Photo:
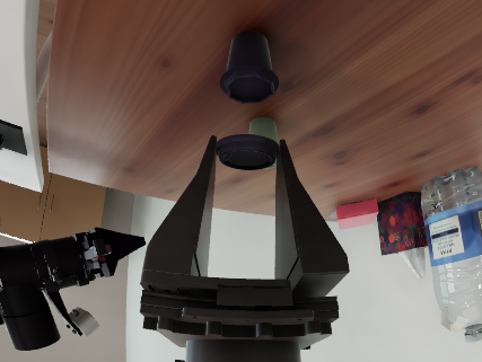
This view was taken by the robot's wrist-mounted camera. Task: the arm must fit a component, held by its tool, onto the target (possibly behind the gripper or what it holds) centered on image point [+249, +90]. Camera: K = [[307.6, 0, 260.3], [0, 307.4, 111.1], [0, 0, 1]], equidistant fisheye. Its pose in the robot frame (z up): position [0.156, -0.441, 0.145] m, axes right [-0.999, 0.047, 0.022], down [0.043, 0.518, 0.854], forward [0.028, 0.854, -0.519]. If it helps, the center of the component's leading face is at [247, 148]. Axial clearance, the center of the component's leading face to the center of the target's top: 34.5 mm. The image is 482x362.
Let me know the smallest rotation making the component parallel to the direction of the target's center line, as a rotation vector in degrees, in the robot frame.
[0, -2, 0]
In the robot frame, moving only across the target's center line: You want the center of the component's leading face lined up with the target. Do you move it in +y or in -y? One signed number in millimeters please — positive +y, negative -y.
-7.0
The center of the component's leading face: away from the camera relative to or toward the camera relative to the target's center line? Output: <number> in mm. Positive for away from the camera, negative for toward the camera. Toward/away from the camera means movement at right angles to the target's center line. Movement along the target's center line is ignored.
7.1
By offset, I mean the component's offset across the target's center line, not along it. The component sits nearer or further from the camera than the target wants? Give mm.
Further, 7.1 mm.
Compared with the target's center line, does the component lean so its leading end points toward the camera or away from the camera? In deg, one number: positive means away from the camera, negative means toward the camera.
0
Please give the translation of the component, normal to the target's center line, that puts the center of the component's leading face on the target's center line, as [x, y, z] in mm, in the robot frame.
[-1.6, -7.0, 0.0]
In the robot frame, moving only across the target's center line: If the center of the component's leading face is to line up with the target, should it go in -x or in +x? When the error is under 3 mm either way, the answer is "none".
none
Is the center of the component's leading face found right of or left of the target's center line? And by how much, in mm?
Left, 1.0 mm
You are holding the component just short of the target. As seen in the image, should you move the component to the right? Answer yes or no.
Yes
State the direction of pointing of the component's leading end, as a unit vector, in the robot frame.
[-0.04, 0.00, -1.00]
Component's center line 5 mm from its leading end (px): [247, 156]
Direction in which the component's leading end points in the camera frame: [0.01, -0.86, 0.52]
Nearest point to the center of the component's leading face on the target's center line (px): [249, 143]
